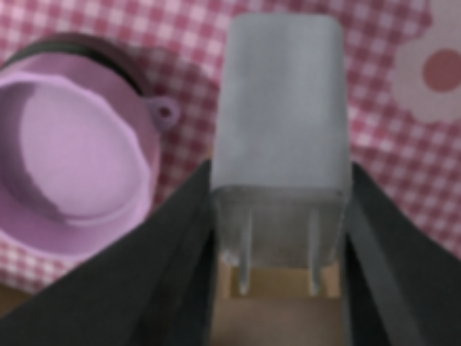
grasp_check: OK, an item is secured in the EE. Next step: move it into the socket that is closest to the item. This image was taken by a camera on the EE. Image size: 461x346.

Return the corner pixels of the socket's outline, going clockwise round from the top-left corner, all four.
(229, 194), (325, 193), (344, 296), (219, 298)
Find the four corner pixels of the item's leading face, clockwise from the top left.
(240, 117), (323, 119), (327, 269), (229, 267)
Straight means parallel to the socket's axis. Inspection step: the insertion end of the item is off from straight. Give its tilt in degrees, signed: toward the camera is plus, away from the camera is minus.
-30°
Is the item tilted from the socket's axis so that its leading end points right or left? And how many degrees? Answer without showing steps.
Left, 1°
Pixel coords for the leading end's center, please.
(280, 187)
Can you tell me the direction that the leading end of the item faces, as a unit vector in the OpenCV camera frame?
[-0.03, 0.62, 0.78]
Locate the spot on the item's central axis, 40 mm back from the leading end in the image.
(283, 88)
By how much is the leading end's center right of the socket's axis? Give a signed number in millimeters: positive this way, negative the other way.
0
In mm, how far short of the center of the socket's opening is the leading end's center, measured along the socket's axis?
16 mm
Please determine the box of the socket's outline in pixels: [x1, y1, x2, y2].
[219, 193, 344, 298]
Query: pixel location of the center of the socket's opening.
(279, 239)
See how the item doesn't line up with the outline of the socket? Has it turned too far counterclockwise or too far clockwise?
clockwise
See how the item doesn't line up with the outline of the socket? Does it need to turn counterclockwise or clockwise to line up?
counterclockwise
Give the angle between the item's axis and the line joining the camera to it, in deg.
29°
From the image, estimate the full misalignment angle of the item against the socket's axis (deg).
30°
